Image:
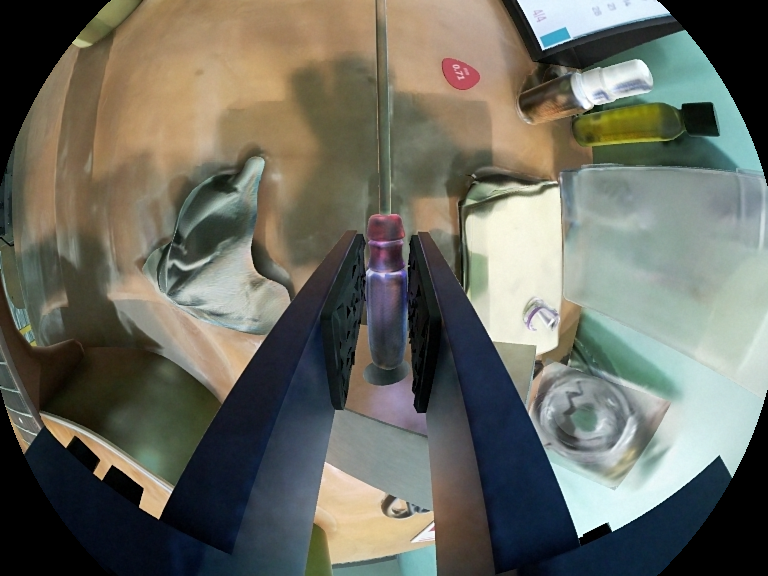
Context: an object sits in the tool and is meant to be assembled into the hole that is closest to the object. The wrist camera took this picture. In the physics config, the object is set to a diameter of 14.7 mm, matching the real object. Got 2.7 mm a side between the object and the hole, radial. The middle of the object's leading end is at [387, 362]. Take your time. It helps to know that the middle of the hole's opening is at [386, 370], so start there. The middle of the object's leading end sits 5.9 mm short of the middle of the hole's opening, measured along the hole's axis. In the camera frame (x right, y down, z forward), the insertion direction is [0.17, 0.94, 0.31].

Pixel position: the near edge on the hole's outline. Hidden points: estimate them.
[389, 385]
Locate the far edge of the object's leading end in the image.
[386, 353]
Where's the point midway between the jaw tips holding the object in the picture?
[386, 268]
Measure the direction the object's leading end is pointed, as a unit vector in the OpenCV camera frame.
[0.02, 0.94, 0.35]
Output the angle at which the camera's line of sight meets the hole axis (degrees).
55.1
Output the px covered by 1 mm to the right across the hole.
2.4
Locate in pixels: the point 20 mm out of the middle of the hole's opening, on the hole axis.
[377, 328]
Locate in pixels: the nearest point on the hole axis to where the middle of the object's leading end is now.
[384, 359]
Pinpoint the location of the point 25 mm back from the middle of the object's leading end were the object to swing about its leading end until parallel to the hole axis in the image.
[376, 305]
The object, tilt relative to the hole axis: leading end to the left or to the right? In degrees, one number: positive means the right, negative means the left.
-8.2
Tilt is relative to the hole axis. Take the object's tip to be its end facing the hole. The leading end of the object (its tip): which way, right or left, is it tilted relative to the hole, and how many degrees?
Left, 8.2°
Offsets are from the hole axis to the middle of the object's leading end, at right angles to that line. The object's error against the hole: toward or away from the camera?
Toward
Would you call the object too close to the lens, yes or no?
Yes
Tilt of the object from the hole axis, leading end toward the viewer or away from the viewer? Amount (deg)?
3.4° away
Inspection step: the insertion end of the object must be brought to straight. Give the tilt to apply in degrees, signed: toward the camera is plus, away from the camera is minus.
3.4°
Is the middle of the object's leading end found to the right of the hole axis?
Yes
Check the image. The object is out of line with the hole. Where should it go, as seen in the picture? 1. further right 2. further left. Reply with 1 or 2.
2
